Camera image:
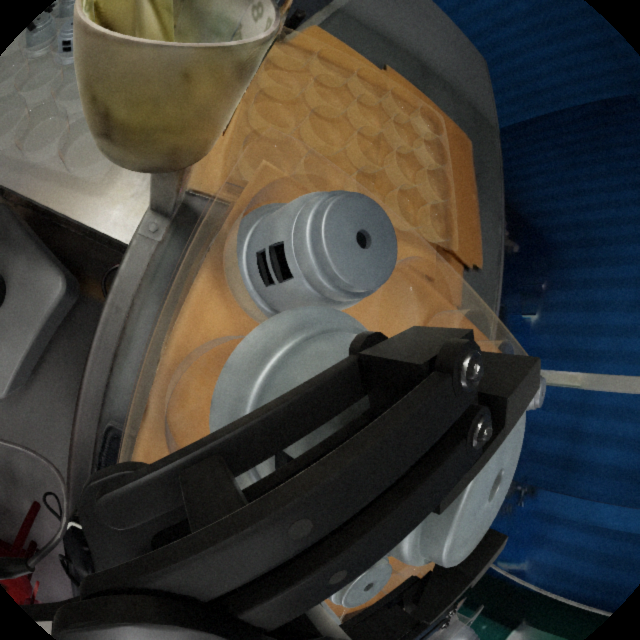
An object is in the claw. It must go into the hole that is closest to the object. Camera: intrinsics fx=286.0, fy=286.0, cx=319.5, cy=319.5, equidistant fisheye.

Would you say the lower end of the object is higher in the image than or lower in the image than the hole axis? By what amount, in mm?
18.6 mm higher

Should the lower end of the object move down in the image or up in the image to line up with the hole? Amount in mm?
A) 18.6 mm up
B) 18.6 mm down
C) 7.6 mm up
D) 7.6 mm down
B

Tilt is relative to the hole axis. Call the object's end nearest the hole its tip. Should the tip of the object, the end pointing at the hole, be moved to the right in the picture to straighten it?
Yes

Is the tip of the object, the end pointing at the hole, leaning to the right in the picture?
No

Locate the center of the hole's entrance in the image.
[258, 428]

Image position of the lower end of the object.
[311, 411]

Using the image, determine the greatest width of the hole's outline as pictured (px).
177

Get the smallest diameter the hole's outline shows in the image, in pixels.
161

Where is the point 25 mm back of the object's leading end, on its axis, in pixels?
[350, 429]

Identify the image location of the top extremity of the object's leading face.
[312, 306]

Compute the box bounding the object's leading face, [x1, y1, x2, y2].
[208, 306, 381, 501]

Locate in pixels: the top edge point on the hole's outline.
[255, 334]

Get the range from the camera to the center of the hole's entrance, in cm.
15.9 cm

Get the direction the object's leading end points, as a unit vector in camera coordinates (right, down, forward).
[-0.60, -0.03, 0.80]

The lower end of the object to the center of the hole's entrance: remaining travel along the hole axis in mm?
35.8 mm

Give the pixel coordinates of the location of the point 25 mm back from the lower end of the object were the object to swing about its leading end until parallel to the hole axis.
[347, 429]

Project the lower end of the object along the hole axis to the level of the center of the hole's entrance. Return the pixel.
[277, 393]
